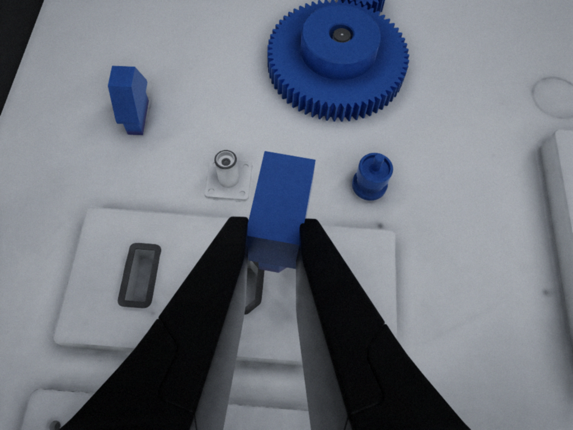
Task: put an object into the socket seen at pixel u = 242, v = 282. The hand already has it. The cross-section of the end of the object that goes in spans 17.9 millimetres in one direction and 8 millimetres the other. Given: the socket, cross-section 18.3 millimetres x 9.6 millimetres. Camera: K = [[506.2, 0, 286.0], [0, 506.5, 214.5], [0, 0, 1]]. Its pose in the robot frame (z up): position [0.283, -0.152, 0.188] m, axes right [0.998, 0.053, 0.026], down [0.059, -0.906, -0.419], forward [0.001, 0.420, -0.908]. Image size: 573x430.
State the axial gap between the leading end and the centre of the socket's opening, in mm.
46.9 mm
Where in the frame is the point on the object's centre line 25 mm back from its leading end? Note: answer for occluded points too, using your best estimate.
(281, 200)
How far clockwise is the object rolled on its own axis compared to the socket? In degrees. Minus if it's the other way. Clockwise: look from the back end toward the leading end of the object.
+8
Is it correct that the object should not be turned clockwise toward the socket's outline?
Yes
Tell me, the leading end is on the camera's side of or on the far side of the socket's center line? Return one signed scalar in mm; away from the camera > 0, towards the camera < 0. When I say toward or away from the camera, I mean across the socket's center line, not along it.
-4.0
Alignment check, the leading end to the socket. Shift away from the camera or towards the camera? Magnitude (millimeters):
Away, 4.0 mm
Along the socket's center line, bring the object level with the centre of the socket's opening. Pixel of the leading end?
(278, 290)
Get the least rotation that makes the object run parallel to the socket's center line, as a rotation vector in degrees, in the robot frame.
[-1, 0, 0]
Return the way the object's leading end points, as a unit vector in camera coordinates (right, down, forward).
[-0.03, 0.40, 0.92]
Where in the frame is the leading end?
(280, 240)
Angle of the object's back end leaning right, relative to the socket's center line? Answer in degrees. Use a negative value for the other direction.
0
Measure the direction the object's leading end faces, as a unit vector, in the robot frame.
[0.00, 0.02, -1.00]
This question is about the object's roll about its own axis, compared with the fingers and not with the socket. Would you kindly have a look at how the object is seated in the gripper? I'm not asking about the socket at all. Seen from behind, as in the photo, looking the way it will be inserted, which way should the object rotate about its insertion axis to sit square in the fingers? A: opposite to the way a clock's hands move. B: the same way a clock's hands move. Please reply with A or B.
A
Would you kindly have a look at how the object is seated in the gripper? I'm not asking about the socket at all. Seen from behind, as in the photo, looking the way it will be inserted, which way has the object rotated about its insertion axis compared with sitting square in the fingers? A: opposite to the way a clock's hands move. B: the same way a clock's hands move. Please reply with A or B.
B
